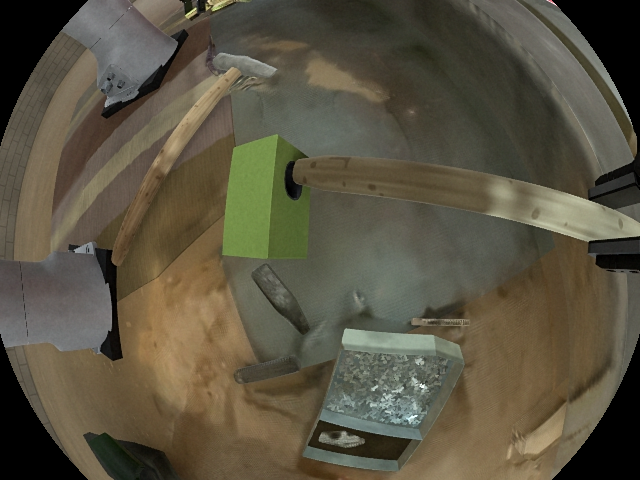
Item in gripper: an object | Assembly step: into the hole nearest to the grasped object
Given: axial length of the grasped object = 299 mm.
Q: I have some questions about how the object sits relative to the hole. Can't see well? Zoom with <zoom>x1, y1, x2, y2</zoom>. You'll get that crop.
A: <zoom>220, 70, 400, 250</zoom>
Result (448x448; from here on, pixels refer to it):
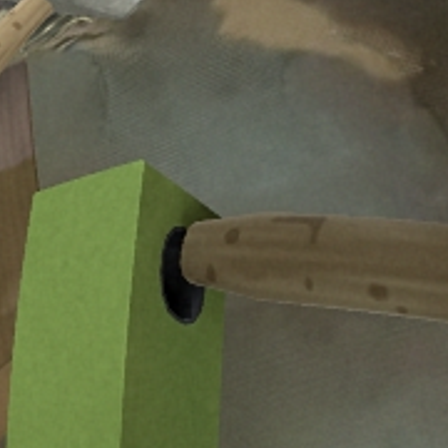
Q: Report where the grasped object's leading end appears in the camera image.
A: [196, 253]
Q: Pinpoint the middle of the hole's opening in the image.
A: [184, 275]
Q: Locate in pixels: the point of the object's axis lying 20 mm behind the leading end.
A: [267, 255]
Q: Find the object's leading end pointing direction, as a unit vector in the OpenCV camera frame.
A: [-0.88, -0.18, 0.45]
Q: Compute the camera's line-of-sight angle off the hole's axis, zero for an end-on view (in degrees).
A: 58
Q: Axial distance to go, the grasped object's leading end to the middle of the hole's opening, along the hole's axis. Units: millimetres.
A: 3.7 mm
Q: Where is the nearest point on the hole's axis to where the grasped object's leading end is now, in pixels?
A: [196, 273]
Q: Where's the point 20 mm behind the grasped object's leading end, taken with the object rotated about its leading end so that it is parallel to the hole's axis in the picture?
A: [268, 242]
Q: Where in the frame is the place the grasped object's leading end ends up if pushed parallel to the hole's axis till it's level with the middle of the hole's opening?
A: [183, 254]
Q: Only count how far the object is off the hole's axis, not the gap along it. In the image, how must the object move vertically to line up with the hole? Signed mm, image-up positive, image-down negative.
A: -5.2 mm
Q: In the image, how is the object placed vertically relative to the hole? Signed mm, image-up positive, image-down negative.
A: +5.2 mm
